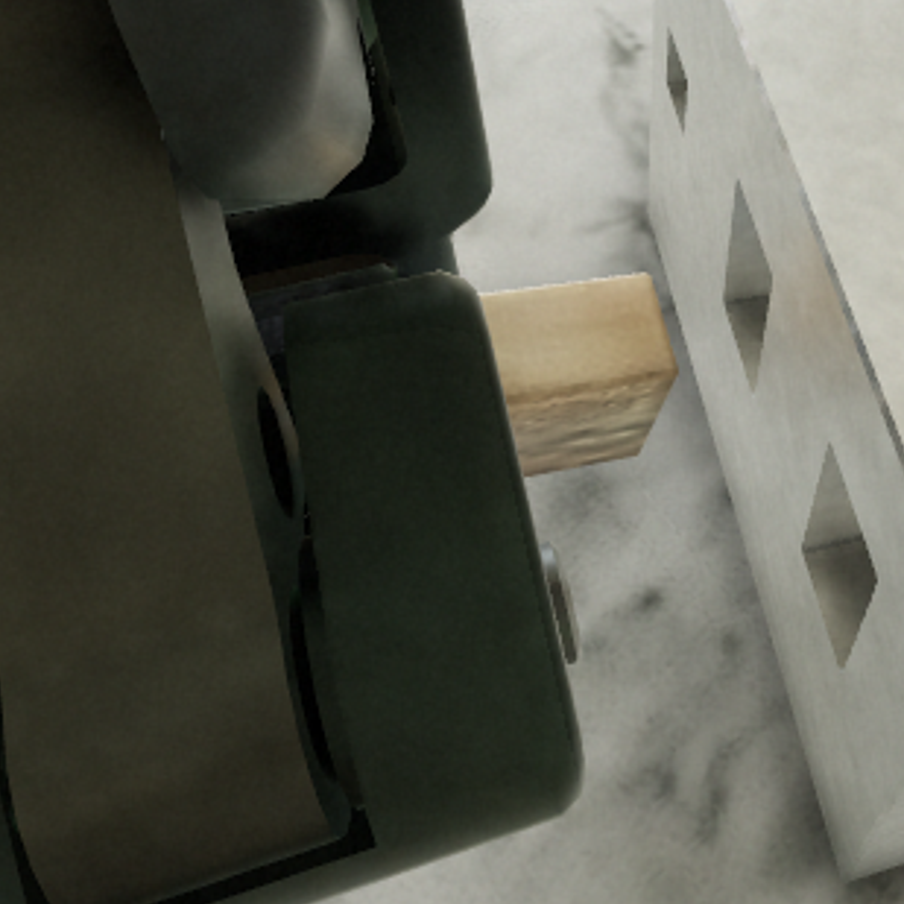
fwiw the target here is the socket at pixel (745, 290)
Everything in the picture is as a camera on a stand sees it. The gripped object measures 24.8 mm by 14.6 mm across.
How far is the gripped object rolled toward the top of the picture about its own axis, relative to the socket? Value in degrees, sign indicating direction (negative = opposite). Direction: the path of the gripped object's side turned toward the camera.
-7
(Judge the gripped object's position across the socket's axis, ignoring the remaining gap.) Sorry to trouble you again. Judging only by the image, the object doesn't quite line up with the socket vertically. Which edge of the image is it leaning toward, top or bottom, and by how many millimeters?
Bottom, 7.1 mm
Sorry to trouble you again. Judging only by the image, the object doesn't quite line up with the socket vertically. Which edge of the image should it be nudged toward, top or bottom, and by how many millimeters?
Top, 7.1 mm
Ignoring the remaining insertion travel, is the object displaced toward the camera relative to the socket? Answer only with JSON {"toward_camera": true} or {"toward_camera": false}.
{"toward_camera": false}
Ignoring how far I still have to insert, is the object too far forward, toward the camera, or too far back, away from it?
It's too far back.
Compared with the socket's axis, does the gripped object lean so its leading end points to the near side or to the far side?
Far side
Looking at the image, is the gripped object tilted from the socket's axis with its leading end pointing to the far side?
Yes
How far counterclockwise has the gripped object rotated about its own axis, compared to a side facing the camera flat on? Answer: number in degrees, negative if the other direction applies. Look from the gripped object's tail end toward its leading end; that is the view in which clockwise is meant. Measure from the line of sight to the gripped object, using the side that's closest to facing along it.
25
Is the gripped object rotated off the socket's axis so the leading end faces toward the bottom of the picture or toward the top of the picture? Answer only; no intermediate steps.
Down
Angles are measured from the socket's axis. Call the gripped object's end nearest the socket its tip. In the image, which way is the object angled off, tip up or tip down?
Tip down
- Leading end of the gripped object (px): (646, 367)
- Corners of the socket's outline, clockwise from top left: (736, 173), (773, 277), (753, 399), (722, 301)
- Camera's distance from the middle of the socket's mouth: 15.5 cm
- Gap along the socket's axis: 11.6 mm
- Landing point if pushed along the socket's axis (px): (733, 350)
